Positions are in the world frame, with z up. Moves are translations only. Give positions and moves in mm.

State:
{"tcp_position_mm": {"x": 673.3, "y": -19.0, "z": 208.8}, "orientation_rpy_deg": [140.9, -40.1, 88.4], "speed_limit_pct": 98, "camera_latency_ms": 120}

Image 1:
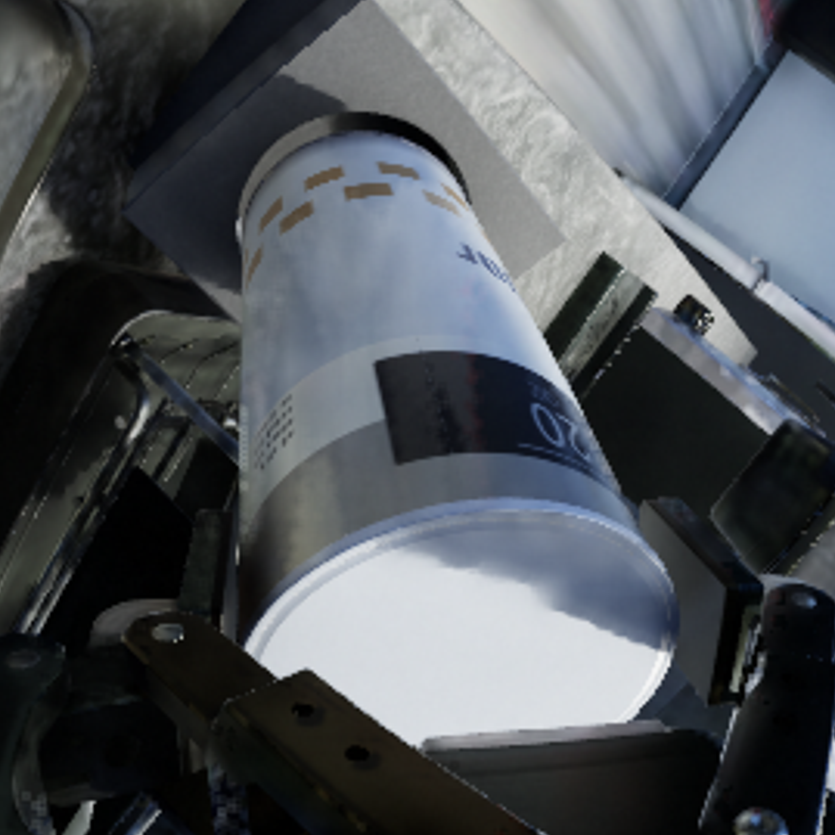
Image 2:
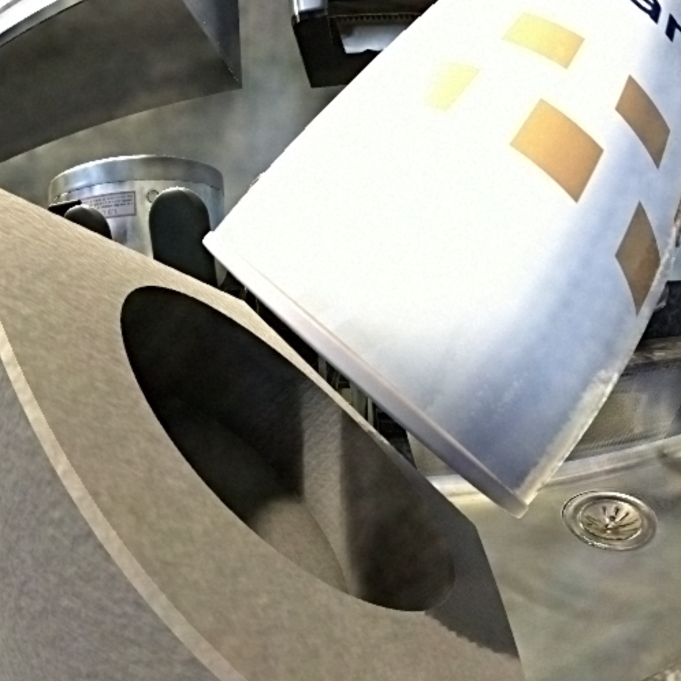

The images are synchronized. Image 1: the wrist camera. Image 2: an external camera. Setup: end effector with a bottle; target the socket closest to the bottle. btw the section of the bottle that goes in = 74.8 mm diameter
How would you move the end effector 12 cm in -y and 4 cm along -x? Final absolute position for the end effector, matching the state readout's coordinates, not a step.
{"x": 633.3, "y": -139.0, "z": 208.8}
